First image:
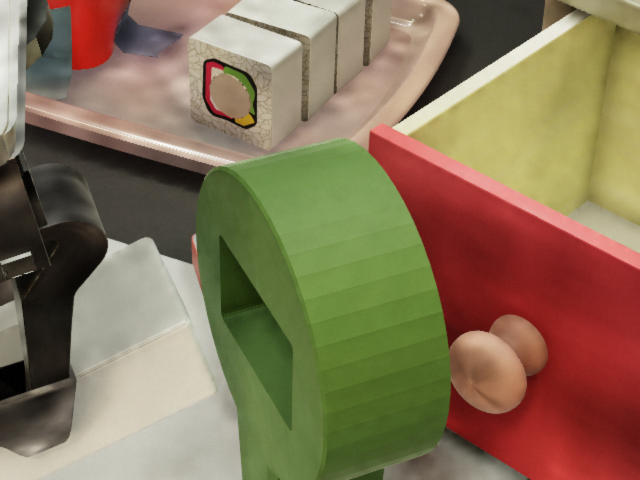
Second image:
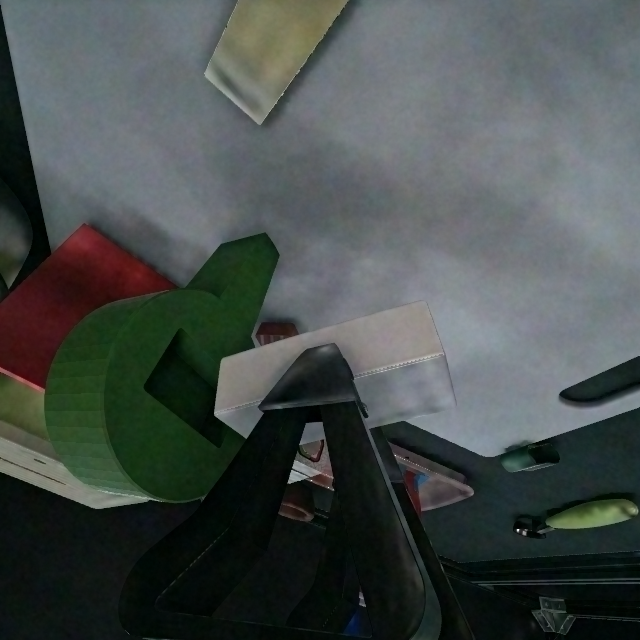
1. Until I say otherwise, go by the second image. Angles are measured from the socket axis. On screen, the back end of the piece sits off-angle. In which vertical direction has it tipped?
Up

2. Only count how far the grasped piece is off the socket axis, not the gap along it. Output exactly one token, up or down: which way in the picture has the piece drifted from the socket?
down

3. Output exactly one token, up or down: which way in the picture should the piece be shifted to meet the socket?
up

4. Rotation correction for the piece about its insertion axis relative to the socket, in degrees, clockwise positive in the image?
+7.4

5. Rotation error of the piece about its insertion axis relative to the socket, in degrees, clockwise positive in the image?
-7.4

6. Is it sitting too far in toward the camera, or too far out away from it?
Too far out away from it

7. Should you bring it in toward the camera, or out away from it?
In toward the camera

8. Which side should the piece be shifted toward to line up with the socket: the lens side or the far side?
the lens side

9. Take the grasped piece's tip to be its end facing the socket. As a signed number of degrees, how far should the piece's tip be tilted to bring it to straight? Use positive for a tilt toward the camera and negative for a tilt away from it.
-12.7°

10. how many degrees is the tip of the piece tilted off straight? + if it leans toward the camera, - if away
+12.7°

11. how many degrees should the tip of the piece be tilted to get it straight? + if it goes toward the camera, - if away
-12.7°

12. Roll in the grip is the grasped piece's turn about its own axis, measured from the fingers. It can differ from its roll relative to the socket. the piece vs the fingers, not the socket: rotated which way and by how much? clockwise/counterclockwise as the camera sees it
counterclockwise, 6.2°

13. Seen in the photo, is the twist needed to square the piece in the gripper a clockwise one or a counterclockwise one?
It's a clockwise twist.
